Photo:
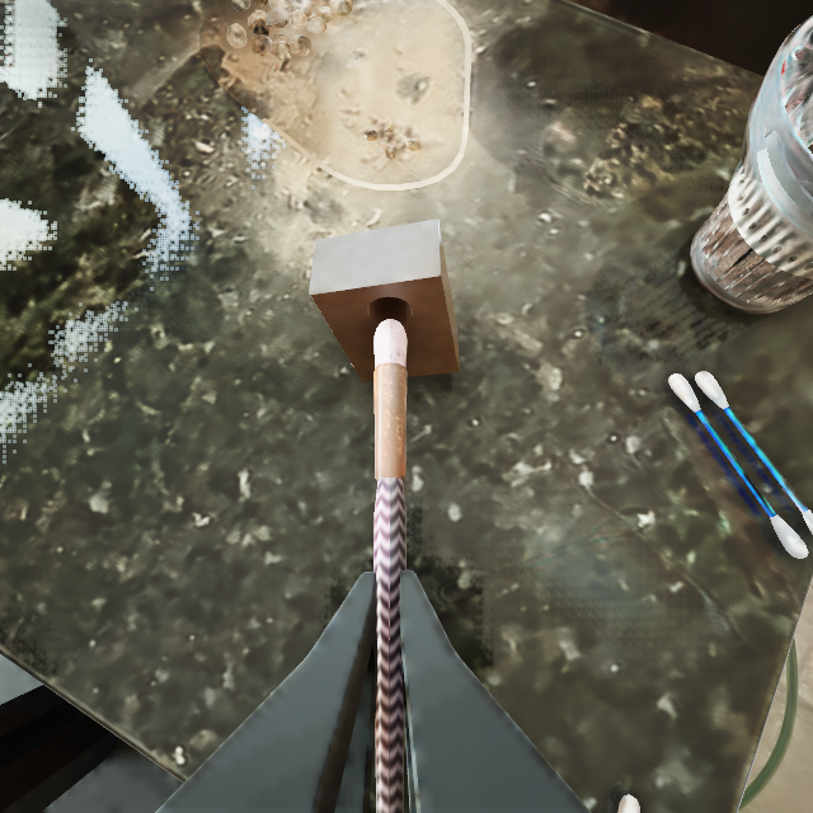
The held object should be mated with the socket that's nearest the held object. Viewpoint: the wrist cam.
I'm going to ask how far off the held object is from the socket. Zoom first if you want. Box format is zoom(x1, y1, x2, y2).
zoom(280, 260, 450, 430)
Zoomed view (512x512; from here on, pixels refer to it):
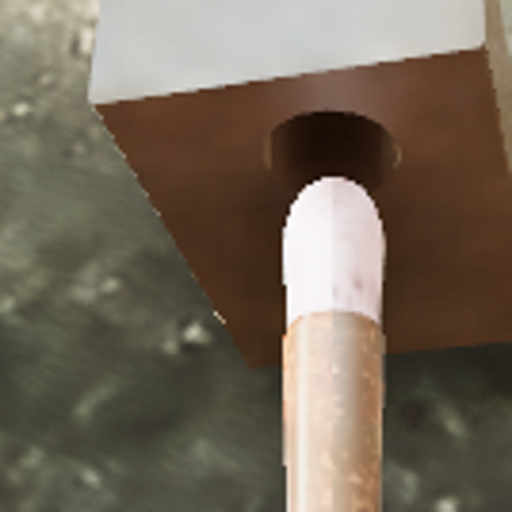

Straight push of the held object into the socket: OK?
Not yet. Swing the held object's back end 7° towards the camera, pivoting on its leading end. Then push it straight in.
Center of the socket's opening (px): (331, 157)
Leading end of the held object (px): (334, 182)
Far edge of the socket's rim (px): (330, 199)
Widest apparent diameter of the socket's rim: 137 px
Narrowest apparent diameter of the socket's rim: 88 px
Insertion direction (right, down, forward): [0.00, -0.90, 0.45]
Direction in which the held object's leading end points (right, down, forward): [-0.01, -0.94, 0.34]
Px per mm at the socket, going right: 10.3
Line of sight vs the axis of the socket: 51°
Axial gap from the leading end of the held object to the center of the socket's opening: 2.9 mm
